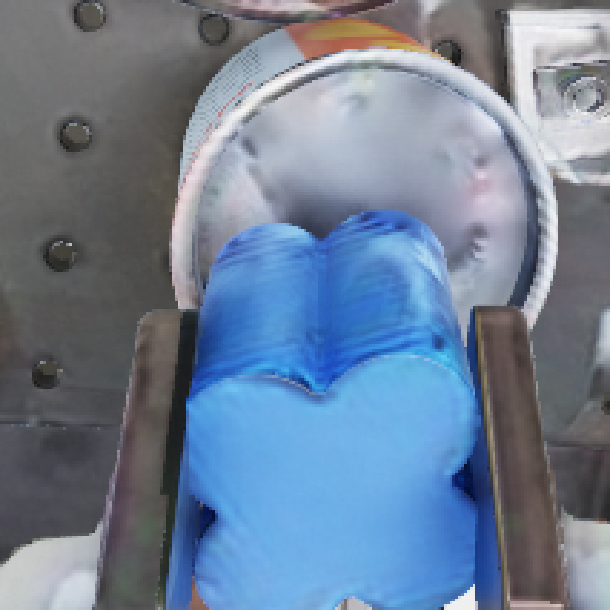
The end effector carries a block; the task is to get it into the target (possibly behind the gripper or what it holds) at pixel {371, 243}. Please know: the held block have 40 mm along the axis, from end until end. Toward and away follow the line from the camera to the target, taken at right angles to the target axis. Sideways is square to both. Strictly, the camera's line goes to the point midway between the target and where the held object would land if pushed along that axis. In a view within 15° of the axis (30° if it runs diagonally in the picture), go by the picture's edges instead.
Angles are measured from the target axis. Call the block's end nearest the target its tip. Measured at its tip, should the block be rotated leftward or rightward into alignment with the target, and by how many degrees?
Leftward, 9°
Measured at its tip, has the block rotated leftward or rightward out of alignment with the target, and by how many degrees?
Rightward, 9°
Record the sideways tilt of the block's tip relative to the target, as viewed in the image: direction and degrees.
Right, 9°
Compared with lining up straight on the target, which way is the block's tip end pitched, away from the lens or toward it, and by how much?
Toward the lens, 5°
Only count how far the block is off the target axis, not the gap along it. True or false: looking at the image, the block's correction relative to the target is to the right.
True
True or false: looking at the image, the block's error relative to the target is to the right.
False
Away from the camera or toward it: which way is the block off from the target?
away
